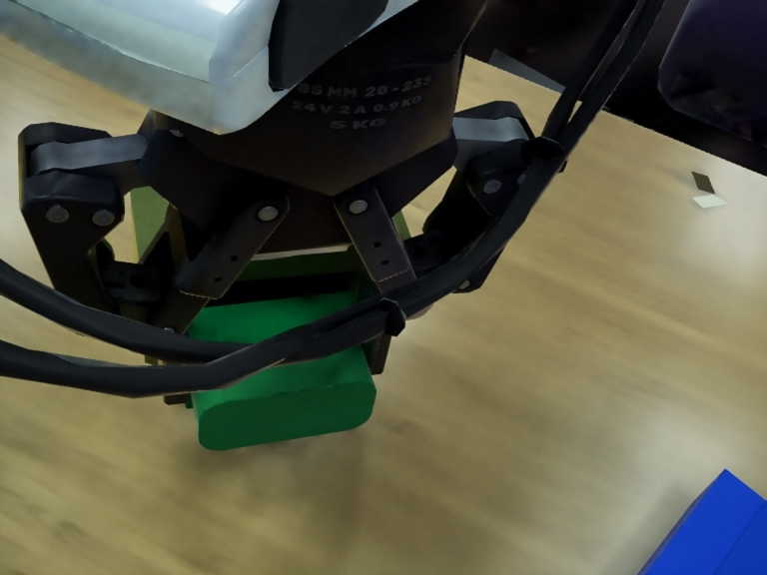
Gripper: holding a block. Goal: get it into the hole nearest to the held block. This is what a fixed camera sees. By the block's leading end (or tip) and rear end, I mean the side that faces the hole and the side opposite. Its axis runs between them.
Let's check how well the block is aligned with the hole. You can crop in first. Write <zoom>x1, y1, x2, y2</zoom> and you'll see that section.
<zoom>90, 160, 490, 560</zoom>
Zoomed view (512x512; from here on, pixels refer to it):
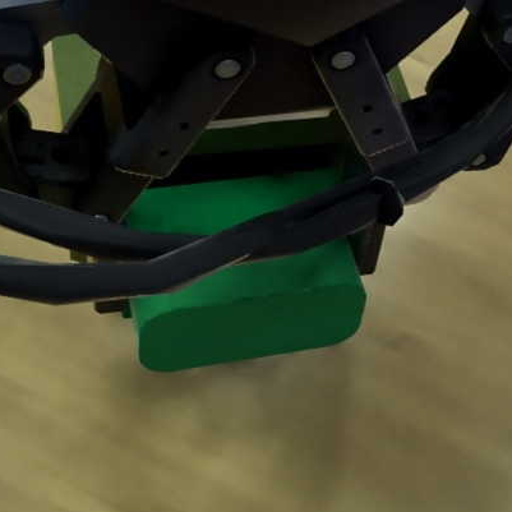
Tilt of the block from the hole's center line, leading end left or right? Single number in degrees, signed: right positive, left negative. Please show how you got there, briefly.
Leading end at (225, 217)
30 mm back along its center line: (247, 301)
If it were straight, that would be at (245, 306)
The difference has a component of 3.1 px right
At about 3.78 px/mm, that's 3.1 / 3.78 = 0.8 mm
Its rear end leans asin(0.8 / 30) = 2° that way, so its leading end points left
=> -2
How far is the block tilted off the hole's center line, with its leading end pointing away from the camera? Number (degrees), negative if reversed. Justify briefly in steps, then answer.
Leading end at (225, 217)
30 mm back along its center line: (247, 301)
If it were straight, that would be at (245, 306)
The difference has a component of 4.0 px towards the camera
At about 1.94 px/mm, that's 4.0 / 1.94 = 2.1 mm
Its rear end leans asin(2.1 / 30) = 4° that way, so its leading end points away from the camera
=> 4
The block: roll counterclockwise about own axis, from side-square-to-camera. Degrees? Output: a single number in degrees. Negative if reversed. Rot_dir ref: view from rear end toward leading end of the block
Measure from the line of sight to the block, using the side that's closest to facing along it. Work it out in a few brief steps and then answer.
Across its leading end, its midline runs from (112, 231) to (333, 203)
Square to the camera, that would run from (115, 246) to (333, 189)
So it's rolled about 12° clockwise
=> -12
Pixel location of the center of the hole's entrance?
(239, 187)
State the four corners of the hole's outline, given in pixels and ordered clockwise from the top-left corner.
(125, 161), (355, 140), (338, 210), (124, 233)
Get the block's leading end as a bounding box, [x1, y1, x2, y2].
[110, 167, 339, 266]
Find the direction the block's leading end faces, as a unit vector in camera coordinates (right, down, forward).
[-0.28, -0.72, 0.64]
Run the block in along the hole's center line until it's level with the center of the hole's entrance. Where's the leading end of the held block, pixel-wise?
(220, 193)
